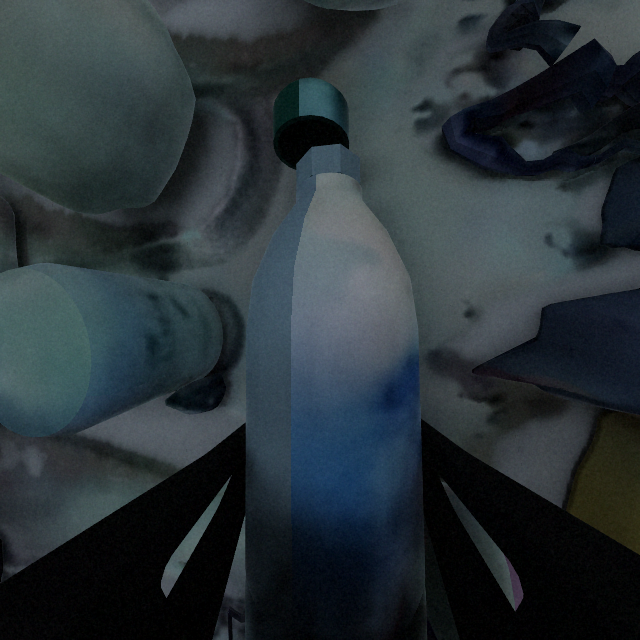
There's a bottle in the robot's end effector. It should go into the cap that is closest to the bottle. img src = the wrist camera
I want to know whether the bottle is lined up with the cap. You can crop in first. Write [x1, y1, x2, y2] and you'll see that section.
[200, 10, 550, 360]
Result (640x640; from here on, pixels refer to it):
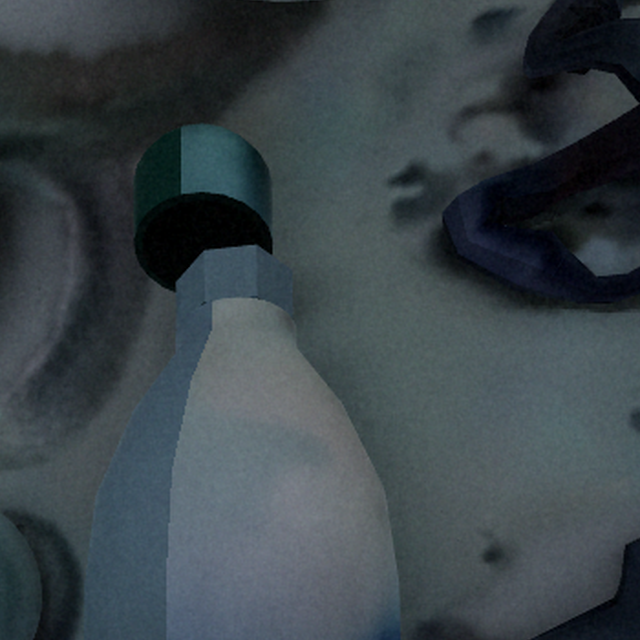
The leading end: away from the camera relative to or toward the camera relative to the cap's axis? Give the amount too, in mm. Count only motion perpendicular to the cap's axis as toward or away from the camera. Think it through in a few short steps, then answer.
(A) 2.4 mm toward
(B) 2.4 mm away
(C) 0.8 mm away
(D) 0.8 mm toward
Leading end at (235, 293), cap at (204, 254)
Gap along the axis ≈ 11.1 mm
Pushed straight in, it lands at (234, 246)
Its miss has a component of 7.3 px toward the camera
Scale that way ≈ 3.09 px/mm
Offset = 7.3 / 3.09 = 2.4 mm
So: A
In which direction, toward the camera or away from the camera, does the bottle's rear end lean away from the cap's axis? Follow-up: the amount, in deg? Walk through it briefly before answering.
If it were straight, the bottle would be seen about 58° from end-on
It's seen about 53° from end-on
Its rear end leans 58 - 53 = 5° toward the camera, so its leading end points away from the camera
So: 5° toward
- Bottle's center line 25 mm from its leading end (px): (236, 393)
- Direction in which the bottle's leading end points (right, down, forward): [-0.01, -1.00, 0.04]
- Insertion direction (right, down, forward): [-0.01, -1.00, -0.04]
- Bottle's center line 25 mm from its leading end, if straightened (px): (235, 397)
